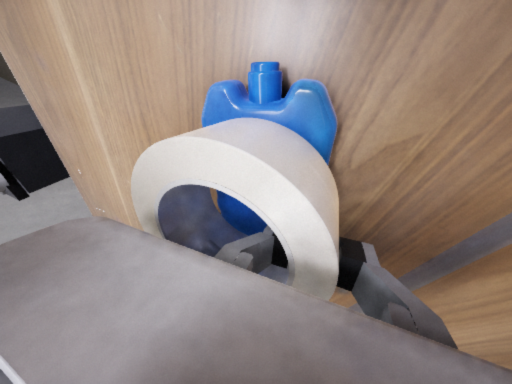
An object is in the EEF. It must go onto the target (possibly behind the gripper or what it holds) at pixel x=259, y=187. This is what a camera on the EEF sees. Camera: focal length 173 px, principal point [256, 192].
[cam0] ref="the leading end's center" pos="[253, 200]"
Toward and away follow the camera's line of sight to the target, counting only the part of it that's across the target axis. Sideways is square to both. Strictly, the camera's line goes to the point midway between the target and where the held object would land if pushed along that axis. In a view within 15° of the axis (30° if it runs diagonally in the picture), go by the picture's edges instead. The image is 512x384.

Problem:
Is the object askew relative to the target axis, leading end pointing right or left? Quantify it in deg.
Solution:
4° right
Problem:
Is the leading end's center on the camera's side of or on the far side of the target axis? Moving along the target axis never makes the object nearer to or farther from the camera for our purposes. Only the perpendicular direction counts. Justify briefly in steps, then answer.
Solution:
Leading end at [253, 200], target at [259, 187]
Gap along the axis ≈ 5.6 mm
Pushed straight on, it lands at [255, 196]
Its miss has a component of 9.5 px away from the camera
Scale that way ≈ 1.01 px/mm
Offset = 9.5 / 1.01 = 9.4 mm
Final answer: Far side
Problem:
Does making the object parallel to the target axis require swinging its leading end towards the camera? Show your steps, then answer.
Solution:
Leading end at [253, 200]
30 mm back along its center line: [234, 226]
If it were straight, that would be at [235, 229]
The difference has a component of 1.4 px towards the camera
At about 0.98 px/mm, that's 1.4 / 0.98 = 1.4 mm
Its back end leans asin(1.4 / 30) = 3° that way, so its leading end points away from the camera
Final answer: Yes
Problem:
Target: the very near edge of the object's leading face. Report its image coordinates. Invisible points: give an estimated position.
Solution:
[296, 132]
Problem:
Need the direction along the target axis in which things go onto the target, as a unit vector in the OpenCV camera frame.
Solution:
[0.34, -0.55, 0.76]
